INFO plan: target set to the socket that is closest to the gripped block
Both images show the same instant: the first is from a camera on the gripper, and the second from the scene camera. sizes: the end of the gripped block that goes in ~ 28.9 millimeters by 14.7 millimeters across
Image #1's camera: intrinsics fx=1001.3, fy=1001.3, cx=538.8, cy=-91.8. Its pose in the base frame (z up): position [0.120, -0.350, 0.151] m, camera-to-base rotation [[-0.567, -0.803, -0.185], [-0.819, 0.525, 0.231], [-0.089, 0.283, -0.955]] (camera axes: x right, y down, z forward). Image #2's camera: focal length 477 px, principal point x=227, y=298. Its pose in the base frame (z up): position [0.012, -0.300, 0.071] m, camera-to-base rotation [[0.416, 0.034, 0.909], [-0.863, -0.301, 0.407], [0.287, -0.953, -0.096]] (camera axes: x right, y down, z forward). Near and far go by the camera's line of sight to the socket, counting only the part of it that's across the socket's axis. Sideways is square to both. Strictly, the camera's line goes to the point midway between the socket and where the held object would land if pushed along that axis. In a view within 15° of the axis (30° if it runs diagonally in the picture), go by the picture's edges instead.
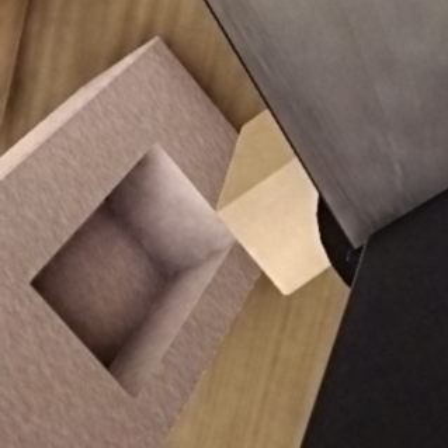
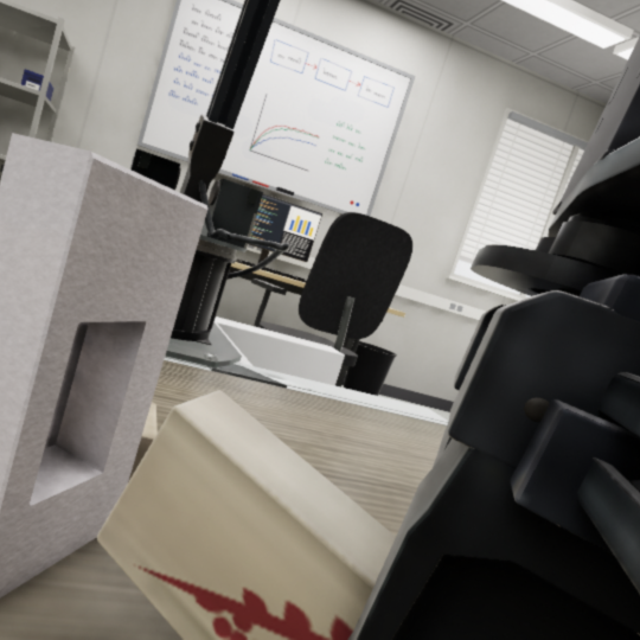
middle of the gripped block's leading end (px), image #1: x=261, y=205
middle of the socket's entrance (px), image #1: x=146, y=257
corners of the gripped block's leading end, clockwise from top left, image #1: x=241, y=125, x=299, y=197, x=284, y=300, x=212, y=215
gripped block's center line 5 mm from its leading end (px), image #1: x=291, y=184
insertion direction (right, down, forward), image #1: [-0.82, 0.52, 0.23]
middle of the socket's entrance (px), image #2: x=92, y=406
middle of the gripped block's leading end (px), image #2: x=158, y=460
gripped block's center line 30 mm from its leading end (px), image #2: x=297, y=598
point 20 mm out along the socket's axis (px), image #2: x=177, y=451
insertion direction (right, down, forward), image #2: [-0.86, -0.30, 0.41]
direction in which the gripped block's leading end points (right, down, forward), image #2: [-0.74, -0.55, 0.38]
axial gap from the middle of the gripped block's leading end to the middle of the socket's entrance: 18 mm
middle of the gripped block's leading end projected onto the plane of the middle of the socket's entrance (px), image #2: x=80, y=418
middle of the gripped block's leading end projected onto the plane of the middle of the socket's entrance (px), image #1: x=164, y=263
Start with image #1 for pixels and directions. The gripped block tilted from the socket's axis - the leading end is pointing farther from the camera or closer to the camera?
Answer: closer
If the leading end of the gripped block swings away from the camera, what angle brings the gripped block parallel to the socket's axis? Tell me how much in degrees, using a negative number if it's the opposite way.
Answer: +16
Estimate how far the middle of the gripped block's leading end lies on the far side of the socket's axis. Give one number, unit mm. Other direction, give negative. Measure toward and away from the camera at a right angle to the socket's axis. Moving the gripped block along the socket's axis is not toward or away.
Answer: +3
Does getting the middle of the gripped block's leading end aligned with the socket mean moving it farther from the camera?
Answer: no
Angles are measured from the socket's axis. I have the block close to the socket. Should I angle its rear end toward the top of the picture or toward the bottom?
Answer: Bottom
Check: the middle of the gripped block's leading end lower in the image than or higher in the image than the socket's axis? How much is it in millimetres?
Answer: lower, 2 mm
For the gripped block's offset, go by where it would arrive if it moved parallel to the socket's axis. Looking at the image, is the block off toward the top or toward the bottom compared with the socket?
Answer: It's off toward the bottom of the image.
